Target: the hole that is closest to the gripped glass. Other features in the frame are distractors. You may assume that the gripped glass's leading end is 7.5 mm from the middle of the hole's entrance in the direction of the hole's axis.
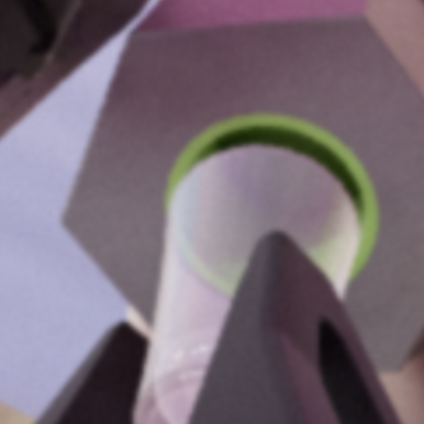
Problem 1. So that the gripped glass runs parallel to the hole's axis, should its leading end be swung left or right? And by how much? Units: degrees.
right, 4.5°

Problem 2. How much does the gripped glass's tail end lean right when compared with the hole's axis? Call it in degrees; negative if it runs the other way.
4.5

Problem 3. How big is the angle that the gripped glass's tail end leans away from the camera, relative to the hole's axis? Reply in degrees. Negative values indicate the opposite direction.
2.9
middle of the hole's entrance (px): (270, 214)
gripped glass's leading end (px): (262, 230)
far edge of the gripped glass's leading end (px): (235, 303)
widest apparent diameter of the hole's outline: 190 px
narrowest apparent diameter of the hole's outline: 166 px
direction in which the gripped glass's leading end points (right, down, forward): [0.11, -0.43, 0.90]
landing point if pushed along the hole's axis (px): (269, 211)
